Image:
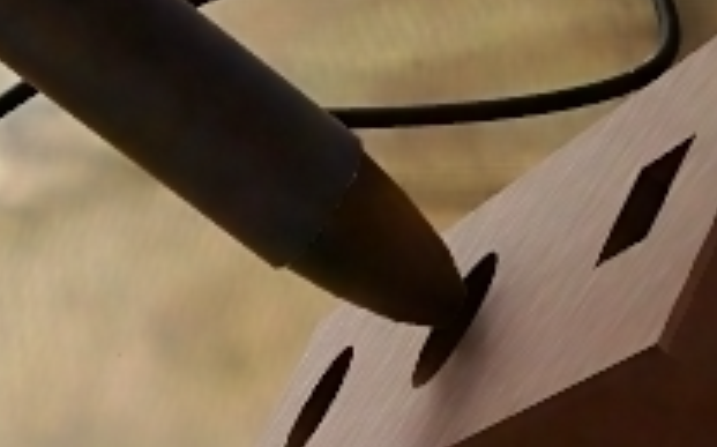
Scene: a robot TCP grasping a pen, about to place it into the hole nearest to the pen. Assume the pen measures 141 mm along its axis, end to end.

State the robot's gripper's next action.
Swing the pen's rear end 6 degrees down in the image and 13 degrees farther from the camera, pivoting on its leading end. Move the pen 0.5 mm down in the image and 3.5 mm farther from the camera. Then push it straight in.

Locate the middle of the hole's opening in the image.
x=454, y=320

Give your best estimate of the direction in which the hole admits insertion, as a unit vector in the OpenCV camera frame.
[0.86, 0.51, 0.09]

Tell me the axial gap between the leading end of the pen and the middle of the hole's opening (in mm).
1.1

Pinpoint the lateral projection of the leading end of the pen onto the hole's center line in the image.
x=441, y=312

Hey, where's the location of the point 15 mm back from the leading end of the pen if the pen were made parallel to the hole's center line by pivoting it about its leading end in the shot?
x=260, y=194

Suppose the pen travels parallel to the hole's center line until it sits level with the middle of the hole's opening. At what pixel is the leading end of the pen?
x=468, y=318
